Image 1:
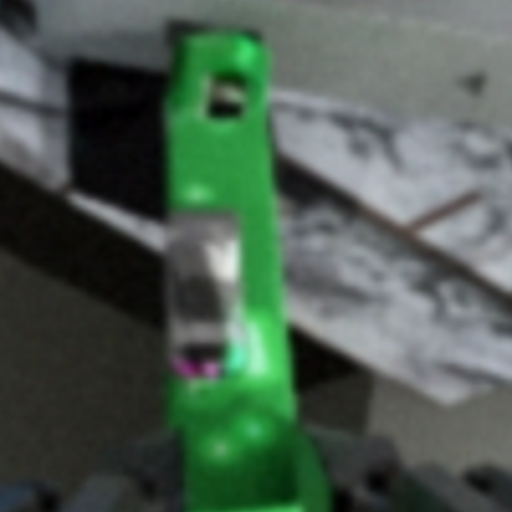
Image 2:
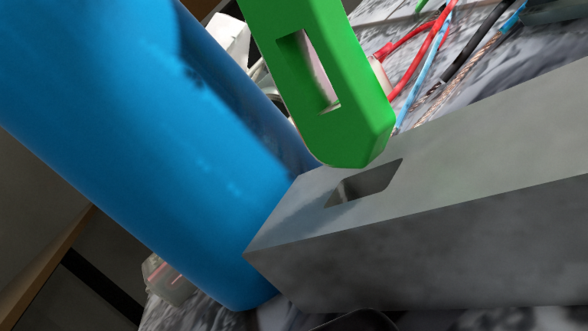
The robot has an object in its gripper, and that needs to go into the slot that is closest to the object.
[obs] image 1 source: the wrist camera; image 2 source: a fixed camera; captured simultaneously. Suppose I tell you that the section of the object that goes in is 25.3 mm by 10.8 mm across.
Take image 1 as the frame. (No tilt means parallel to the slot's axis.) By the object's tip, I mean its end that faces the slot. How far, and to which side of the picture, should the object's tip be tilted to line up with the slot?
8° to the right

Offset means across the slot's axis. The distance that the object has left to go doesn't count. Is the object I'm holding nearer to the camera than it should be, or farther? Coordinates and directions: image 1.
It's nearer than it should be.

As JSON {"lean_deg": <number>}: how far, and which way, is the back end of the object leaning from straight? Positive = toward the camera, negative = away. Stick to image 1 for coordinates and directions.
{"lean_deg": 16}

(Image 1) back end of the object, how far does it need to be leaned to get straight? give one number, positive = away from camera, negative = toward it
+16°

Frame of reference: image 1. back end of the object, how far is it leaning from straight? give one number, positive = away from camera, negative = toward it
-16°

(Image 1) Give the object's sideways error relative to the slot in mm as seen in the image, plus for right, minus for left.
+2 mm

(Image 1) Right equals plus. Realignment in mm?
-2 mm
